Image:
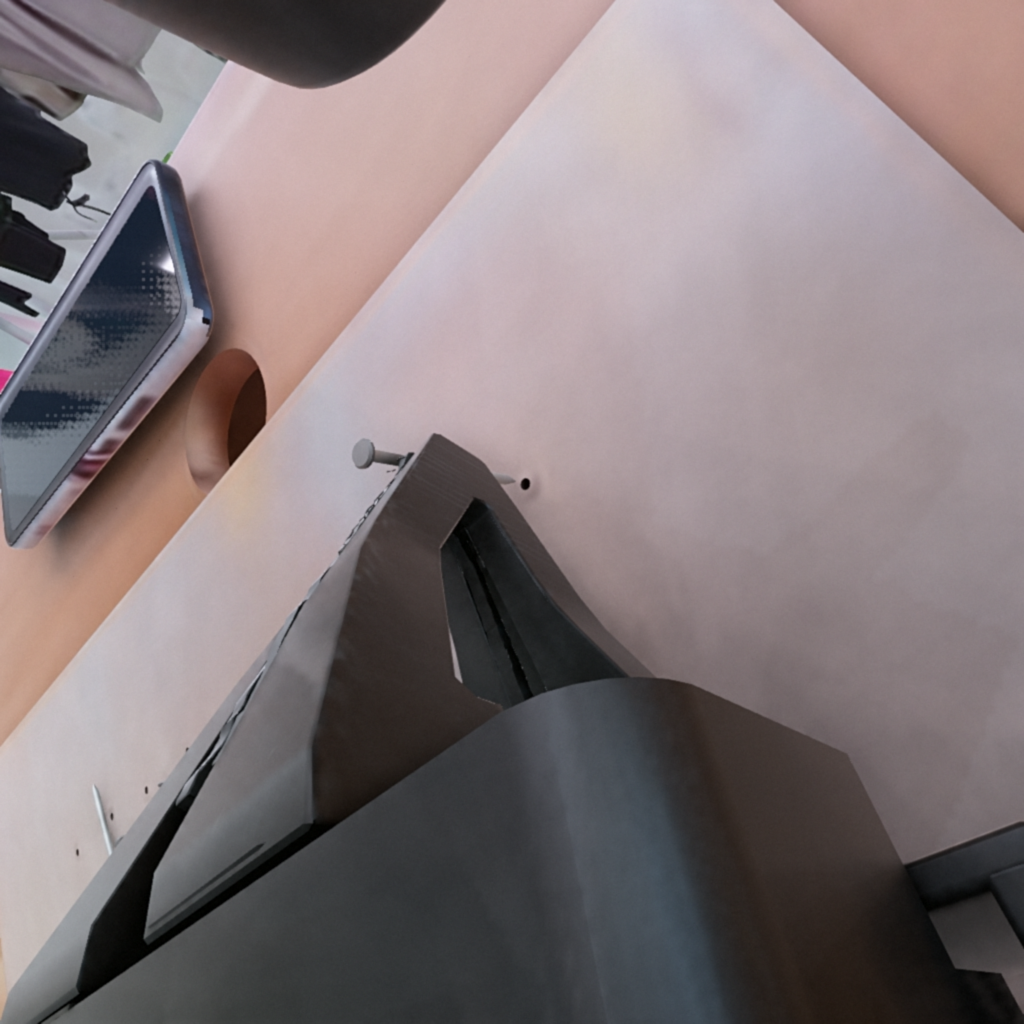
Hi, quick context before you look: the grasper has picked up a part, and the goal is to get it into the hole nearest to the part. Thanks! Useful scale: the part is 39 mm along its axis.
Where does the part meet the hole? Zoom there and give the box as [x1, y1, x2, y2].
[460, 410, 560, 510]
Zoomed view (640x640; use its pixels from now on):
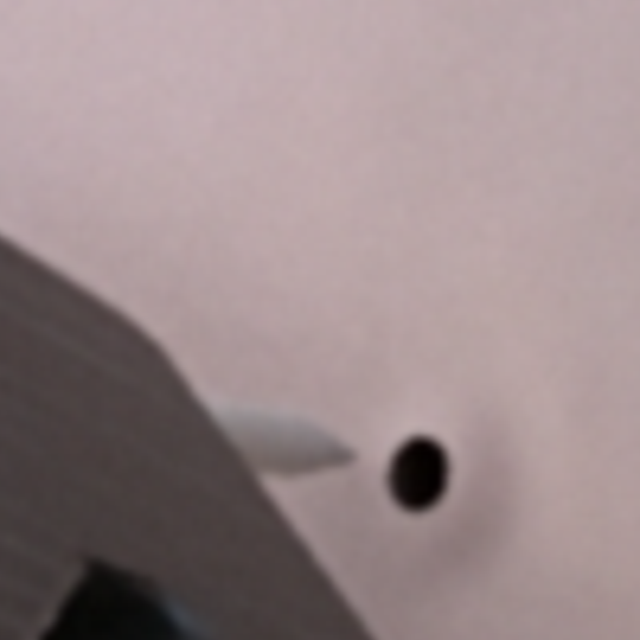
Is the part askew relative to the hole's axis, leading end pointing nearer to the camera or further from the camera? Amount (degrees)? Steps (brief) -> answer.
If it were straight, the part would be seen about 38° from end-on
It's seen about 38° from end-on
Its tail end leans 38 - 38 = 0°
Final answer: 0°
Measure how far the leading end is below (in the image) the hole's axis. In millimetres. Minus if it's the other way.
-0.1
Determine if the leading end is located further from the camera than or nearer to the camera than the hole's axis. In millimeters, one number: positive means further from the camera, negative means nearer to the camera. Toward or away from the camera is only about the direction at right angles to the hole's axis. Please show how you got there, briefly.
Leading end at [352, 456], hole at [418, 473]
Gap along the axis ≈ 0.5 mm
Pushed straight in, it lands at [361, 458]
Its miss has a component of 58.9 px further from the camera
Scale that way ≈ 26.06 px/mm
Offset = 58.9 / 26.06 = 2.3 mm
Final answer: 2.3
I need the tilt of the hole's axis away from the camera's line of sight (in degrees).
37°
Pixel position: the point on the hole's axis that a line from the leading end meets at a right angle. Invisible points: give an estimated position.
[409, 472]
